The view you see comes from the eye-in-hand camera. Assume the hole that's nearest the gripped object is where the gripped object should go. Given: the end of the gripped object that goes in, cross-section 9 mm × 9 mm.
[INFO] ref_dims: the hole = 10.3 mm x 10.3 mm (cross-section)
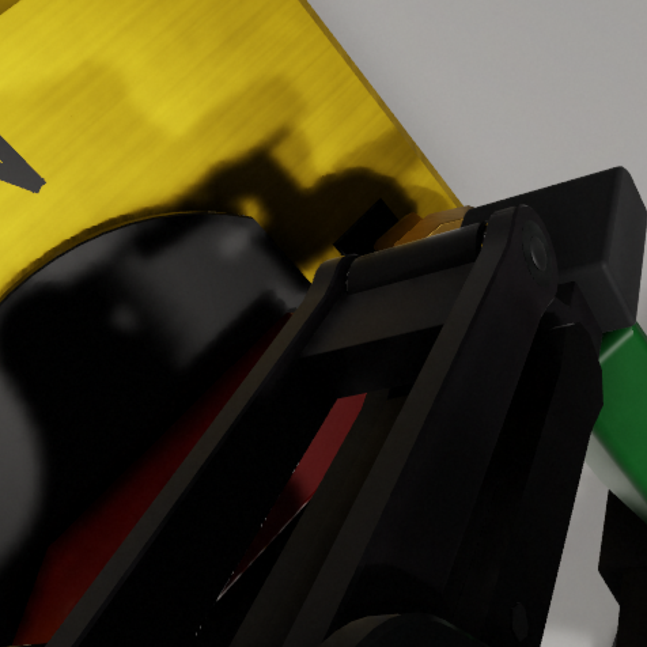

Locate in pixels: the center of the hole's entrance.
(377, 245)

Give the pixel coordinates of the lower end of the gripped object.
(401, 242)

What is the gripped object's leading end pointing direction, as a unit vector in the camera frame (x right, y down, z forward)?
[-0.42, -0.27, 0.87]

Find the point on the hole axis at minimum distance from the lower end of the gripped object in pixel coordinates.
(388, 247)

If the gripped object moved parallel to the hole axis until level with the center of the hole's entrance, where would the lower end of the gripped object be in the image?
(390, 240)

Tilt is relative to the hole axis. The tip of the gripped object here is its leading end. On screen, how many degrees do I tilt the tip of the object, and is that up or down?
12.6°, down

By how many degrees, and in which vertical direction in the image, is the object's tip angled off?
12.6° up

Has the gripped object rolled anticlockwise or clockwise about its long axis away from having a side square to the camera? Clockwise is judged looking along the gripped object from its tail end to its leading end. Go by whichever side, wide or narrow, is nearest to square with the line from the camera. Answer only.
Clockwise

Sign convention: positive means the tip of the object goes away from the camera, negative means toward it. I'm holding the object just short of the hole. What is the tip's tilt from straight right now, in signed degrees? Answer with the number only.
2.1

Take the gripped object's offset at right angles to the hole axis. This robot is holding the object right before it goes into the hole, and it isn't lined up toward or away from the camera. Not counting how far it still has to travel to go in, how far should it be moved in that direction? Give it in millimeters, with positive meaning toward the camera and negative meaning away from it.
+2.3 mm

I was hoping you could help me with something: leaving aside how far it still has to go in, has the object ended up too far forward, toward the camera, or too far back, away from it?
back

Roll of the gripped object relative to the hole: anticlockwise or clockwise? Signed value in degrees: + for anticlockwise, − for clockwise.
0.9

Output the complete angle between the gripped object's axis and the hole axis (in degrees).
12.8

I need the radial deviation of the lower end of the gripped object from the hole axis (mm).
2.6
